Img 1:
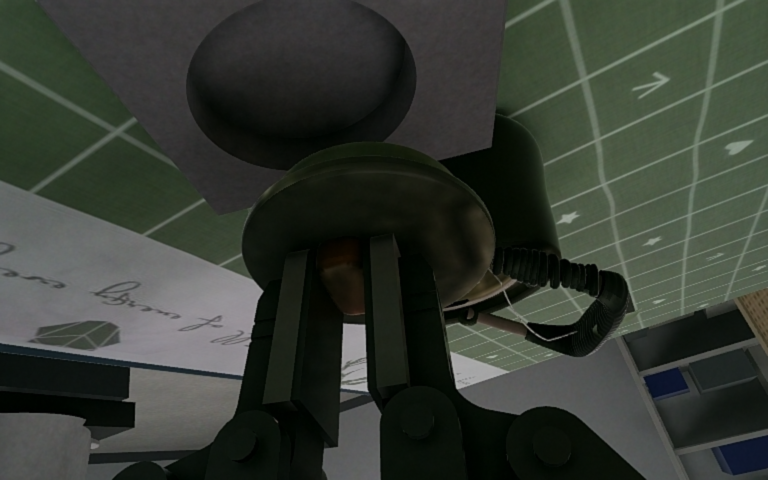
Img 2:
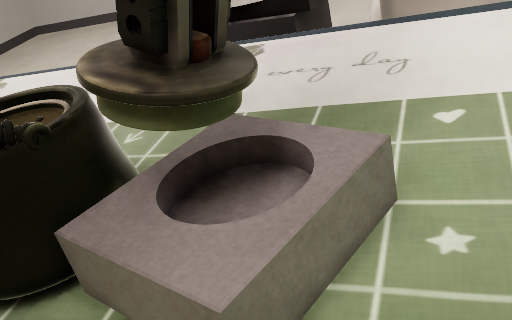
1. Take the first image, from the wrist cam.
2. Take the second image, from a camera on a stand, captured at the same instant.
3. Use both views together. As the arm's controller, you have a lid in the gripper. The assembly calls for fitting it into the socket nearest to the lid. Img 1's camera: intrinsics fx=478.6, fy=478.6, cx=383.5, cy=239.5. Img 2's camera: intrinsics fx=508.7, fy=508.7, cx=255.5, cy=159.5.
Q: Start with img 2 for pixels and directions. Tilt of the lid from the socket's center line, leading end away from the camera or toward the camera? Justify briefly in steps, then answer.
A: If it were straight, the lid would be seen about 71° from end-on
It's seen about 66° from end-on
Its tail end leans 71 - 66 = 5° toward the camera, so its leading end points away from the camera
So: away
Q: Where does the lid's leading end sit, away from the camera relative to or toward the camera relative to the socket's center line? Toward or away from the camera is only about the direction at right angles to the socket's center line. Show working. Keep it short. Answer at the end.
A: Img 2: leading end at (171,99), socket at (234,174)
Img 1: leading end at (368,217), socket at (307,99)
Let g be the gap along the axis, d the offset away from img 2's camera, and s the offset to the right in img 2
s ≈ -13.6 mm
In img 2 it looks 31.0 mm out along the axis: 0.87 g + 0.49 d + 0.02 s = 31.0
In img 1 it looks 9.9 mm across the axis (right is positive): -0.52 d - 0.86 s = 9.9
Solving: g = 34.0 mm, d = 3.5 mm
So: away
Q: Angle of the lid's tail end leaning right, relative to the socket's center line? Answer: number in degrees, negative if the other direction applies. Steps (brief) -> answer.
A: Leading end at (171,99)
10 mm back along its center line: (169,71)
If it were straight, that would be at (162,72)
The difference has a component of 7.3 px right
At about 2.99 px/mm, that's 7.3 / 2.99 = 2.4 mm
Its tail end leans asin(2.4 / 10) = 14° that way, so its leading end points left
So: 14
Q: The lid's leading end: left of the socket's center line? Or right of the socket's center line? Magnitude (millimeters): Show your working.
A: Leading end at (171,99), socket at (234,174)
Gap along the axis ≈ 33.9 mm
Pushed straight in, it lands at (198,180)
Its miss has a component of 36.4 px left
Scale that way ≈ 2.67 px/mm
Offset = 36.4 / 2.67 = 13.6 mm
So: left, 13.6 mm
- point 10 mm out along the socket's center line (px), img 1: (312,127)
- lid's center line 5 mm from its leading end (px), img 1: (369,232)
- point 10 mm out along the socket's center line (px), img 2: (227,151)
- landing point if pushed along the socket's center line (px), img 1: (346,120)
